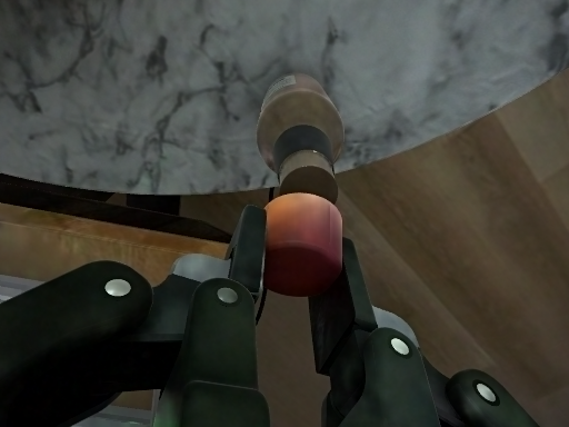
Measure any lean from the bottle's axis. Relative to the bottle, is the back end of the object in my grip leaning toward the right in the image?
No
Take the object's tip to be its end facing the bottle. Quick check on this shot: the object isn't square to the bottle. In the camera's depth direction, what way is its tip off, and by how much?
Toward the camera, 19°
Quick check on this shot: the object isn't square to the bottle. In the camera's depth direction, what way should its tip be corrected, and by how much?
Away from the camera, 19°
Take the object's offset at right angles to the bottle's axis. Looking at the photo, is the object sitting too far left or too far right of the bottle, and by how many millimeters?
Too far left, 4 mm
